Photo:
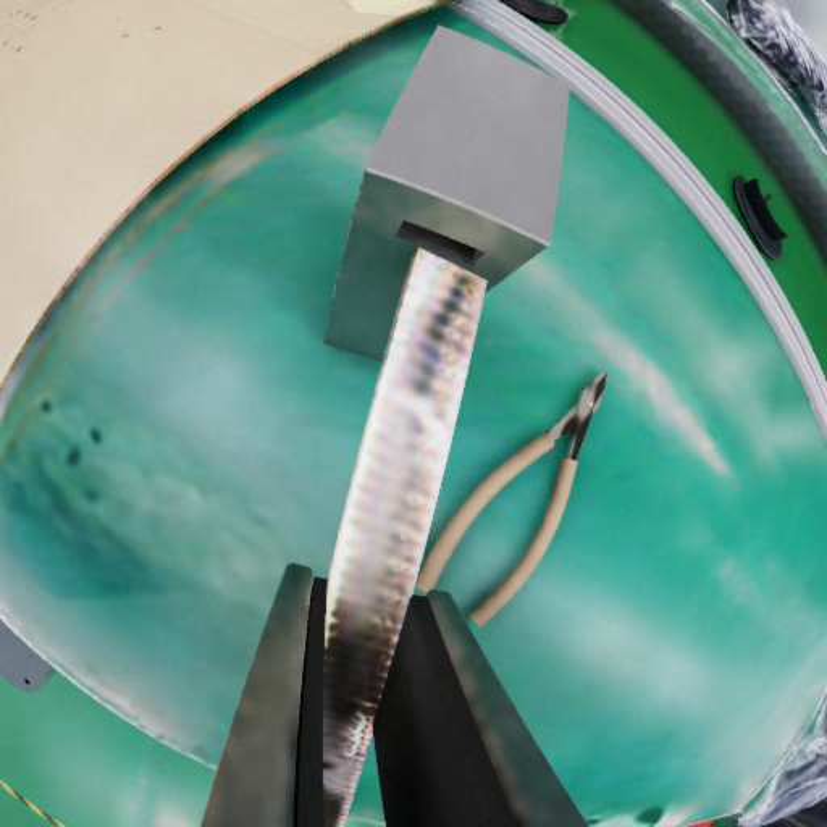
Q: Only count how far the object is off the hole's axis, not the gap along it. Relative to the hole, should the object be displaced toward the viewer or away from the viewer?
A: Toward the viewer
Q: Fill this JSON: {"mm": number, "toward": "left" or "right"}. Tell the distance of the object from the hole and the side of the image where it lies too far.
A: {"mm": 2.5, "toward": "right"}
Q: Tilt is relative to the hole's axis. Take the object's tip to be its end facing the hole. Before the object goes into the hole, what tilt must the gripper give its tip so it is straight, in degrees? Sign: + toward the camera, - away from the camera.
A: -4°
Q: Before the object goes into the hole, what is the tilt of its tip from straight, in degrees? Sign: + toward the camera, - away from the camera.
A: +4°
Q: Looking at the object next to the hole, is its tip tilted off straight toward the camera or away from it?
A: Its tip is tilted off toward the camera.
